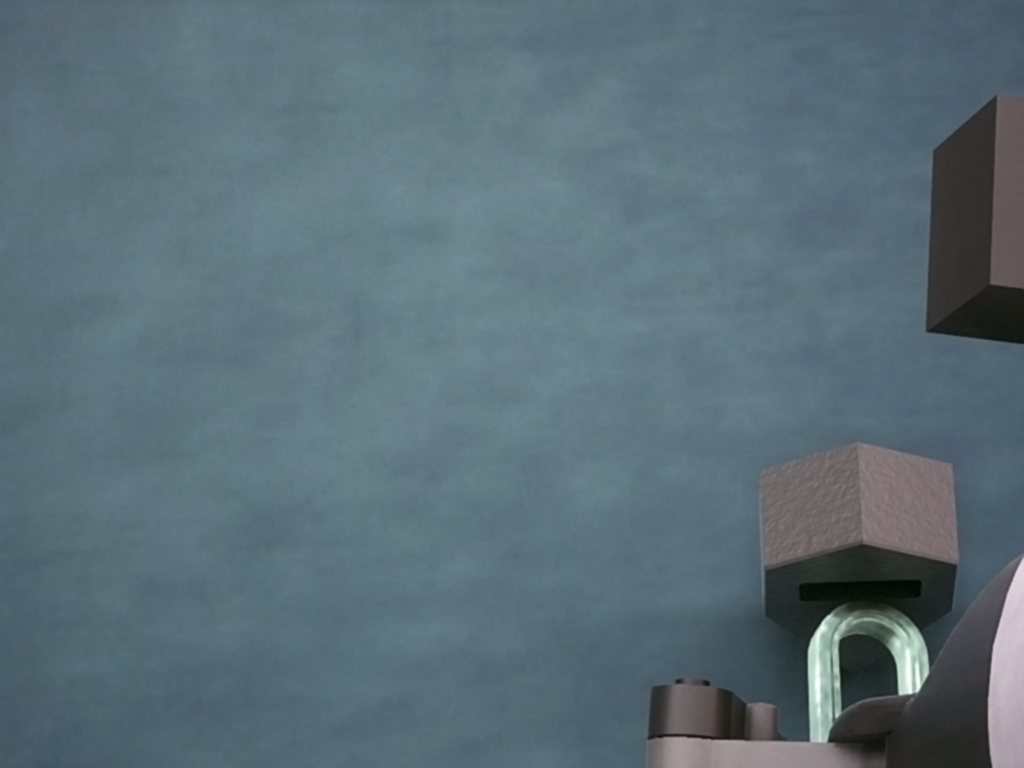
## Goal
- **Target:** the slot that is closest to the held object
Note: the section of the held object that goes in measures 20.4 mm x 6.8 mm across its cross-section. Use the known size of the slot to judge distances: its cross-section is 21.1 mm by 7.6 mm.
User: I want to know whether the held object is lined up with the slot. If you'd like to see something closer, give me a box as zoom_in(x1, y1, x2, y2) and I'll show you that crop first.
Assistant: zoom_in(750, 480, 1020, 750)
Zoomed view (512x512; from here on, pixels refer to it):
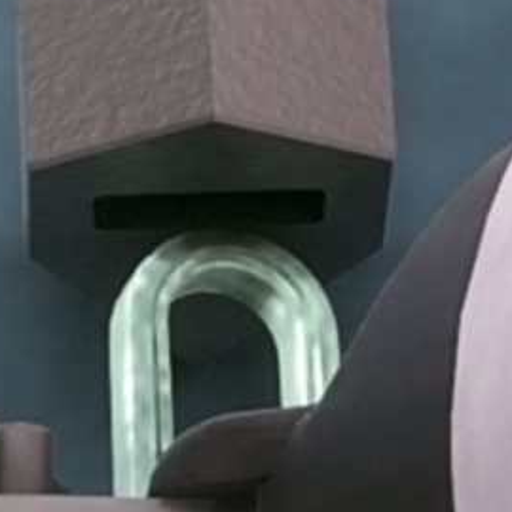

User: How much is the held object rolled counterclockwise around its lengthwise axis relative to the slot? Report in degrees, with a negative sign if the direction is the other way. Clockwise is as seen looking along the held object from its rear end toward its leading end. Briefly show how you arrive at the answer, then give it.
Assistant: Across its leading end, its midline runs from (164, 235) to (273, 247)
Matched to the slot, that would run from (161, 242) to (275, 239)
So it's rolled about 16° clockwise
Final answer: -16

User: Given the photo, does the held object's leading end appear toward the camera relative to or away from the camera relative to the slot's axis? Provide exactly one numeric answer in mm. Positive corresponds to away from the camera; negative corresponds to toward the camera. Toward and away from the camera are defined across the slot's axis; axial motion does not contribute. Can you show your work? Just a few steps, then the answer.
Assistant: Leading end at (218, 241), slot at (208, 209)
Gap along the axis ≈ 0.3 mm
Pushed straight in, it lands at (218, 237)
Its miss has a component of 28.7 px away from the camera
Scale that way ≈ 4.56 px/mm
Offset = 28.7 / 4.56 = 6.3 mm
Final answer: 6.3

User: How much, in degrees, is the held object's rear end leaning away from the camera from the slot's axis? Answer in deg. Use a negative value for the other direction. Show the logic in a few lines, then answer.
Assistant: If it were straight, the held object would be seen about 66° from end-on
It's seen about 63° from end-on
Its rear end leans 66 - 63 = 3° toward the camera, so its leading end points away from the camera
Final answer: -3
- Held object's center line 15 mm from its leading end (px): (226, 388)
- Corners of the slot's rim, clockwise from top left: (93, 195), (326, 188), (323, 223), (91, 230)
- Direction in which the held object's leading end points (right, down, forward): [0.00, -0.86, 0.50]
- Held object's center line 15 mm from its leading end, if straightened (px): (227, 391)
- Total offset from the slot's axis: 6.3 mm
